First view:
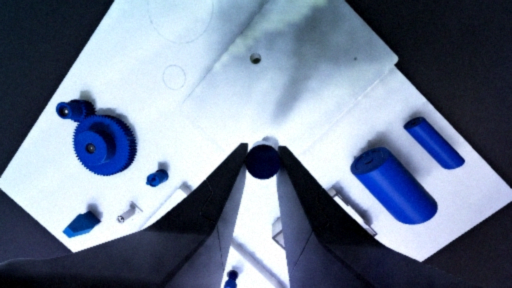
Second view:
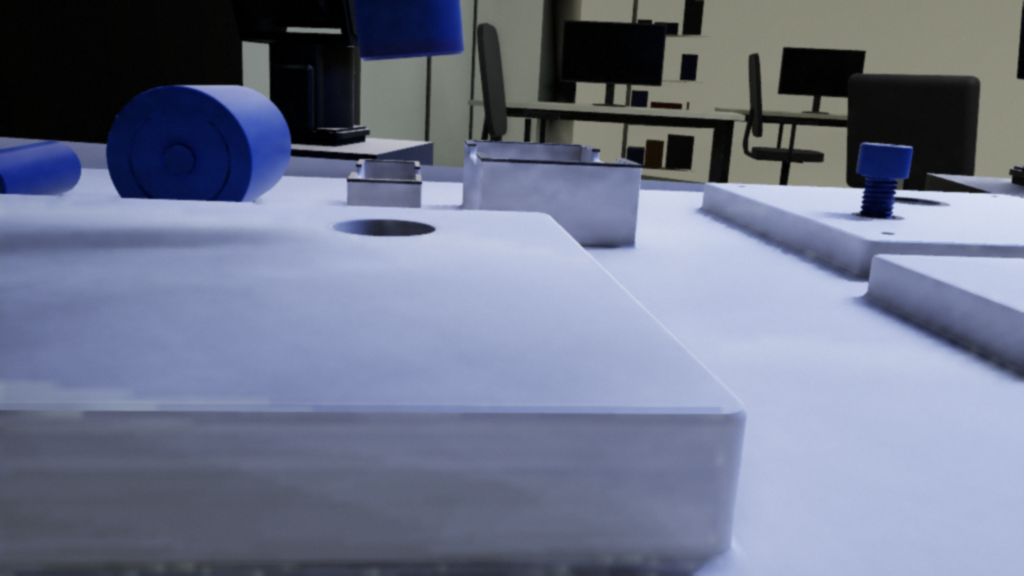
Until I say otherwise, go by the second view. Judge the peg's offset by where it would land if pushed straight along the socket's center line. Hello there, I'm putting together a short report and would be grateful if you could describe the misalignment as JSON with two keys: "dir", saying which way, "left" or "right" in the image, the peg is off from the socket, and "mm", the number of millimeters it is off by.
{"dir": "right", "mm": 4.0}
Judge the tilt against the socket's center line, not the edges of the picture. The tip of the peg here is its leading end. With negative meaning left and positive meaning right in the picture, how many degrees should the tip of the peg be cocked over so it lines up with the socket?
-7°
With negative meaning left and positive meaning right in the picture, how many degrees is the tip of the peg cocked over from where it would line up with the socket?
7°
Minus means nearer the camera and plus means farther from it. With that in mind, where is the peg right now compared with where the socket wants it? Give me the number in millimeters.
-3.8 mm
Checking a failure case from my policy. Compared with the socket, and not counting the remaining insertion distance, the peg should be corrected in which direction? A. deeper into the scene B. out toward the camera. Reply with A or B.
A
